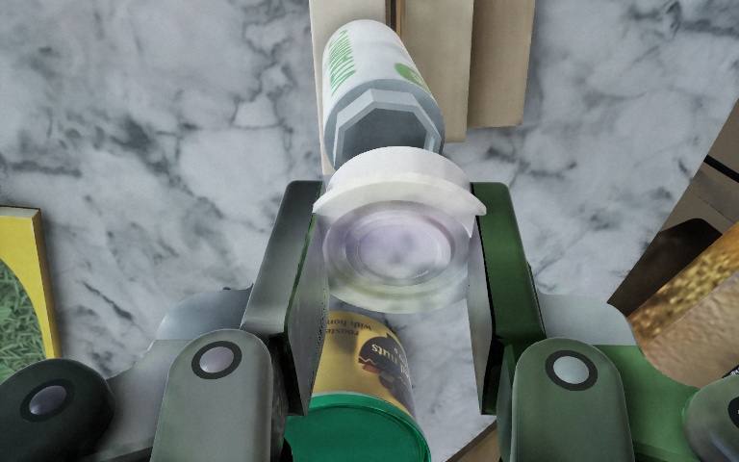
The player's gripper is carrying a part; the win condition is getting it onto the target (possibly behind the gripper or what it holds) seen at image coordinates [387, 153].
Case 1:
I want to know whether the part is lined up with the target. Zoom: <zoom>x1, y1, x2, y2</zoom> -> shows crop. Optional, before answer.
<zoom>250, 90, 510, 350</zoom>
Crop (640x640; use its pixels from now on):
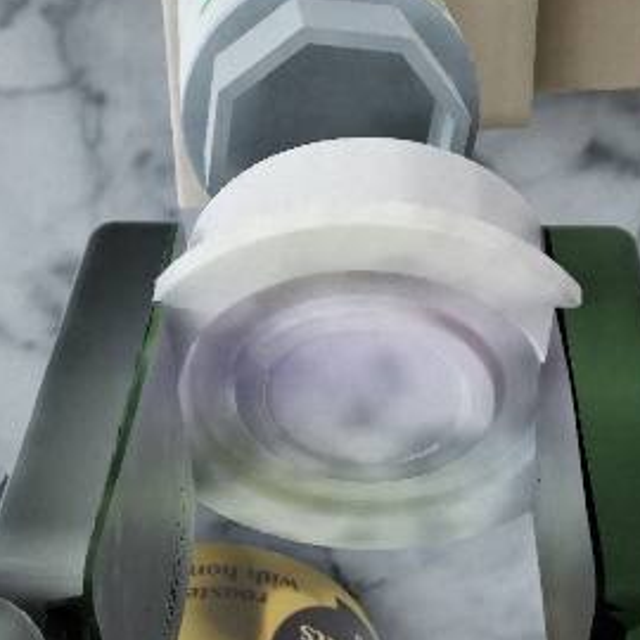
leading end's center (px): x=368, y=280
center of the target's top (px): x=337, y=154
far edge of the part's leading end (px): x=408, y=402
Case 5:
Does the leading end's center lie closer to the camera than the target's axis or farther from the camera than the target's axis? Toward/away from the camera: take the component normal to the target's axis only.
farther
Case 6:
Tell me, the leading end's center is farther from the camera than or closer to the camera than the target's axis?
farther
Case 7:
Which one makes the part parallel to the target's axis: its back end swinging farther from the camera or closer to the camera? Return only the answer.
closer
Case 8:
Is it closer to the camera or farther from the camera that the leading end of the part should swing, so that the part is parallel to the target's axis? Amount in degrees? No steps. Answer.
14° farther
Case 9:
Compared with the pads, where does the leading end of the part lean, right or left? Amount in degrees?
0°
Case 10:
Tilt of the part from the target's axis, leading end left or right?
right
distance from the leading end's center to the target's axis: 3.1 mm
